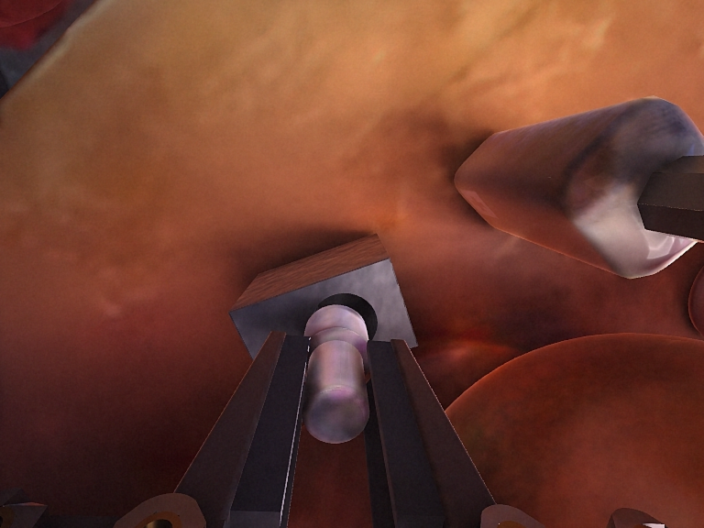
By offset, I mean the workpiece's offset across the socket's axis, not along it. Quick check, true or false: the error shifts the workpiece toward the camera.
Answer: False
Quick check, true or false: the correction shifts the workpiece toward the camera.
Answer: True
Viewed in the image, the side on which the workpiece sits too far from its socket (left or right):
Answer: Left
